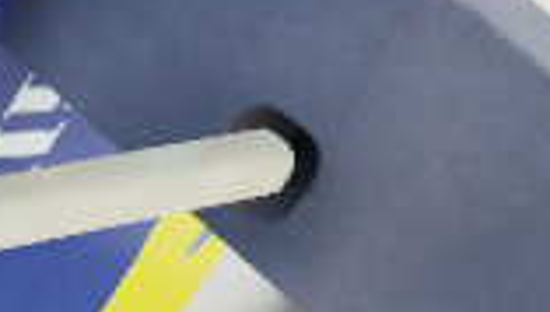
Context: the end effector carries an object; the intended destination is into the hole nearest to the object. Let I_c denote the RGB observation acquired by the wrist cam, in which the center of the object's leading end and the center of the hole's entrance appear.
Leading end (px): (269, 160)

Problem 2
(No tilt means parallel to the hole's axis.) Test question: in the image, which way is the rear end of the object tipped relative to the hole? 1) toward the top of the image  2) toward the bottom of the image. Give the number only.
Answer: 2

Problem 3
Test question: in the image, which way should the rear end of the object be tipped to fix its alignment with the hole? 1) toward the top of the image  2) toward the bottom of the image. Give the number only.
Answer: 1

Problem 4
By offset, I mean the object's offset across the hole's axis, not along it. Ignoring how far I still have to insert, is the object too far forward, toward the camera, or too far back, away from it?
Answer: It's too far forward.

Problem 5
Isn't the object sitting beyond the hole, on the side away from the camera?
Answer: No
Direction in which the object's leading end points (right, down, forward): [0.67, -0.14, 0.73]
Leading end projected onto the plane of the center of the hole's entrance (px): (304, 157)
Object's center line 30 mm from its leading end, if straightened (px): (113, 173)
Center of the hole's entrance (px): (265, 163)
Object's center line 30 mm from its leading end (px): (62, 200)

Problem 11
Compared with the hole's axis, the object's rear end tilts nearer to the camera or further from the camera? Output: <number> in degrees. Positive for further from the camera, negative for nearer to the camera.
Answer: 9.9
